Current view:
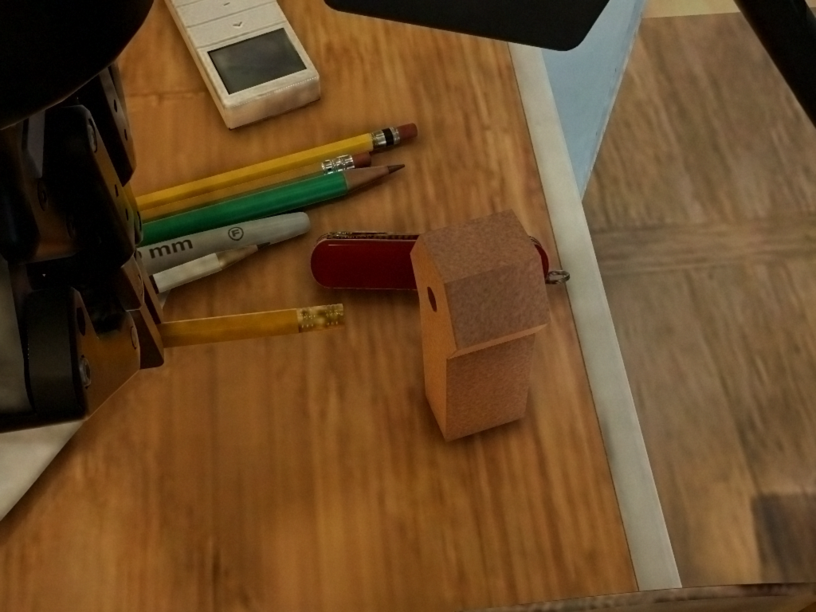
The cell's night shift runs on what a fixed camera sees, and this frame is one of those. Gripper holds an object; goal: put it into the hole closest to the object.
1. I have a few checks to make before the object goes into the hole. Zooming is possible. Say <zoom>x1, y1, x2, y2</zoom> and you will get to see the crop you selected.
<zoom>190, 170, 500, 480</zoom>
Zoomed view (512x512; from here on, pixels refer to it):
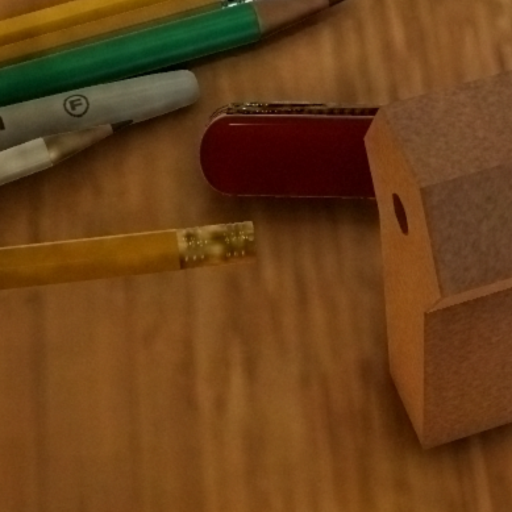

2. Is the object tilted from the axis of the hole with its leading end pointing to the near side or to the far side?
Near side

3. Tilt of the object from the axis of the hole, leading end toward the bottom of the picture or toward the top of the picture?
Down

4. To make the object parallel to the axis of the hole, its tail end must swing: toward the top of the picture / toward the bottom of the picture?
Down

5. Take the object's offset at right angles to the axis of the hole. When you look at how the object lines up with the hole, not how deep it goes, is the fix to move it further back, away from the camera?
Yes
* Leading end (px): [253, 241]
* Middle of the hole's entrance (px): [400, 214]
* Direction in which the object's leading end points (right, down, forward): [0.99, -0.11, 0.13]
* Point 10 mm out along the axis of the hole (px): [348, 229]
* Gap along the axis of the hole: 28 mm
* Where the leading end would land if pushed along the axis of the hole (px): [400, 199]
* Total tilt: 10°
